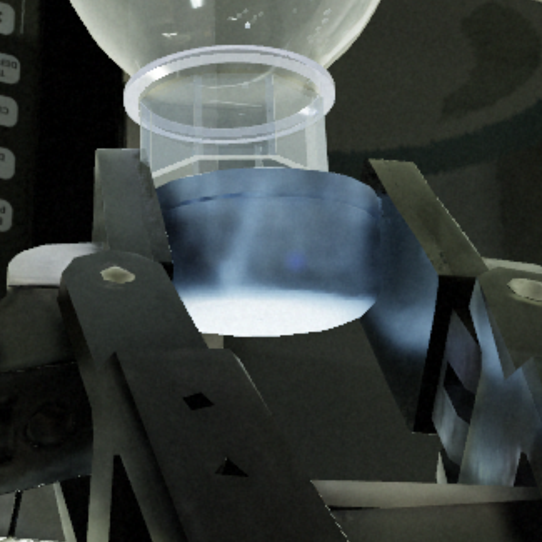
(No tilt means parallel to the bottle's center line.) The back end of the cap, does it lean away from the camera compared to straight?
Yes
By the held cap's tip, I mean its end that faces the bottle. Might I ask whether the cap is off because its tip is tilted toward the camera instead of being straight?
Yes
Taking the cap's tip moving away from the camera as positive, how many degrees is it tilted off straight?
-3.5°
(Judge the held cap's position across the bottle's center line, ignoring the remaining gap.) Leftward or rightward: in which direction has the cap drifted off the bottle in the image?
Rightward
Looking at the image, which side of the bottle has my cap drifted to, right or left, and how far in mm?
Right, 3.3 mm
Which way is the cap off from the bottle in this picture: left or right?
right
